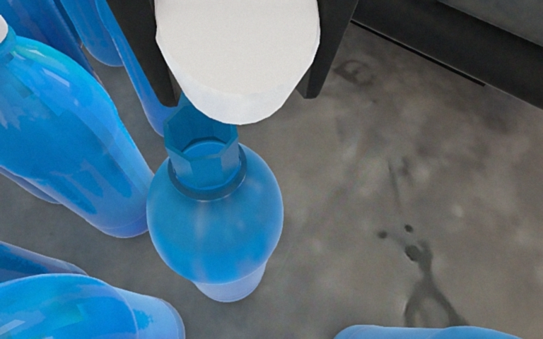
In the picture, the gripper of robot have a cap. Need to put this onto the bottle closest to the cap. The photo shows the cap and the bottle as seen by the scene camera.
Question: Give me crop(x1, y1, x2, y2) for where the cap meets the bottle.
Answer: crop(100, 0, 330, 230)
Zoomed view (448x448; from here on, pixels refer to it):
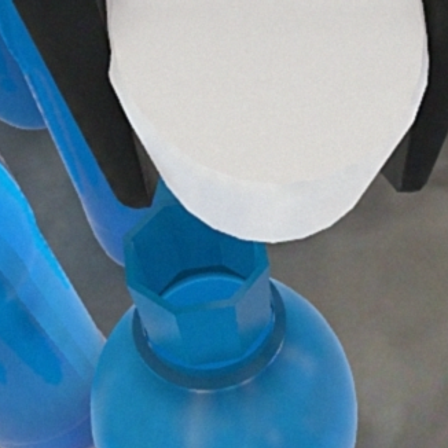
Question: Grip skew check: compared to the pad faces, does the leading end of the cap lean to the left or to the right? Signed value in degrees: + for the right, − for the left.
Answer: +1
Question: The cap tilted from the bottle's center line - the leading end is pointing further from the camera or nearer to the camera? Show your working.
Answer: If it were straight, the cap would be seen about 46° from end-on
It's seen about 21° from end-on
Its upper end leans 46 - 21 = 25° nearer to the camera, so its leading end points further from the camera
=> further
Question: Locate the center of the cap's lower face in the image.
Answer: (268, 126)
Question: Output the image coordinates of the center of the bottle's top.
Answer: (195, 250)
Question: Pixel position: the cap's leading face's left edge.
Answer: (148, 134)
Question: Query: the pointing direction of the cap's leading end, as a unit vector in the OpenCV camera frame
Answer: [-0.13, 0.02, 0.99]
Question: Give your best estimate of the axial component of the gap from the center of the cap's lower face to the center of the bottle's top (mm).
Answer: 27.3
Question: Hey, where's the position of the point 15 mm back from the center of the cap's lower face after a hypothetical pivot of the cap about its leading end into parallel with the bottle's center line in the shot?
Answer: (266, 21)
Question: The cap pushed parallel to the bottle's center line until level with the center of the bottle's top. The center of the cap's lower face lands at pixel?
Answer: (270, 247)
